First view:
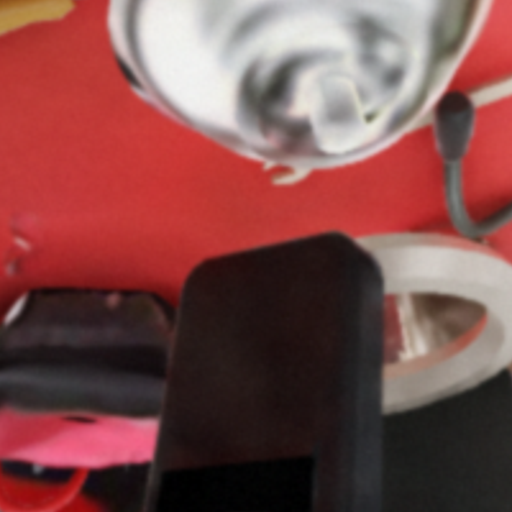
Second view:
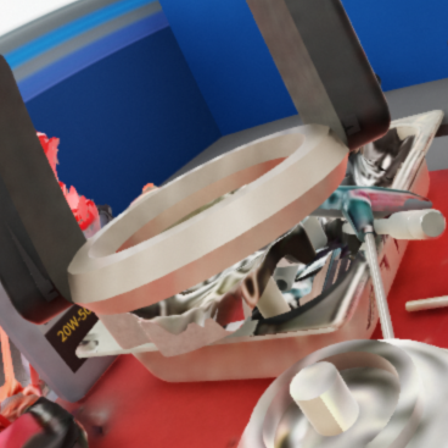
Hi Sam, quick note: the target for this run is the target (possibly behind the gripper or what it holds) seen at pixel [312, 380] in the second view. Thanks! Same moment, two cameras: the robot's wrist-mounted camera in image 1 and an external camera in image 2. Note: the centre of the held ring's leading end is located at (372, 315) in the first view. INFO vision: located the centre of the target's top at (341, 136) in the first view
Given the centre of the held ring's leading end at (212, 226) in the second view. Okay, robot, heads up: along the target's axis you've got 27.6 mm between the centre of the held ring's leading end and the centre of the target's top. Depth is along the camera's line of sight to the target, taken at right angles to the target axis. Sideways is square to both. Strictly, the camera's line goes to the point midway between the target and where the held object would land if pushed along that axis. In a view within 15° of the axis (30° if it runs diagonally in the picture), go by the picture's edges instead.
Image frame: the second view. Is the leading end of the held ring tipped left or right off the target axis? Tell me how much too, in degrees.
2 deg left

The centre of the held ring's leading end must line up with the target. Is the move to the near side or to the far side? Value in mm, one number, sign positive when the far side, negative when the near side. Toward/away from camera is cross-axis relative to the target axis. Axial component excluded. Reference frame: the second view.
-3

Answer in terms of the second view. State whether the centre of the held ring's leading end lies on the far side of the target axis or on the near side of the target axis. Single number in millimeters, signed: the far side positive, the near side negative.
3

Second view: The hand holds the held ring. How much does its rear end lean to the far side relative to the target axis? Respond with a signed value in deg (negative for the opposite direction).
4
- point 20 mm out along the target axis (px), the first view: (373, 251)
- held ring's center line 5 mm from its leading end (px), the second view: (195, 192)
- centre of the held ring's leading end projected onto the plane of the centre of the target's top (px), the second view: (302, 374)
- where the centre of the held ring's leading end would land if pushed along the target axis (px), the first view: (329, 147)

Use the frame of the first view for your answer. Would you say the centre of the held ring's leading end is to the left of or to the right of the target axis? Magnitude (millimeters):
2 mm left

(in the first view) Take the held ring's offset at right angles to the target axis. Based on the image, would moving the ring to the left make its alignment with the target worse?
Yes

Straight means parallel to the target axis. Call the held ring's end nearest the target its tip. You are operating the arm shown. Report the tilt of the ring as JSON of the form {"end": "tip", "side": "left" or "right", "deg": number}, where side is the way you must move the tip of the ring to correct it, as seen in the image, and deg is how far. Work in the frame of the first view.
{"end": "tip", "side": "left", "deg": 5}

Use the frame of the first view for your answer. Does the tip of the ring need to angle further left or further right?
Further left
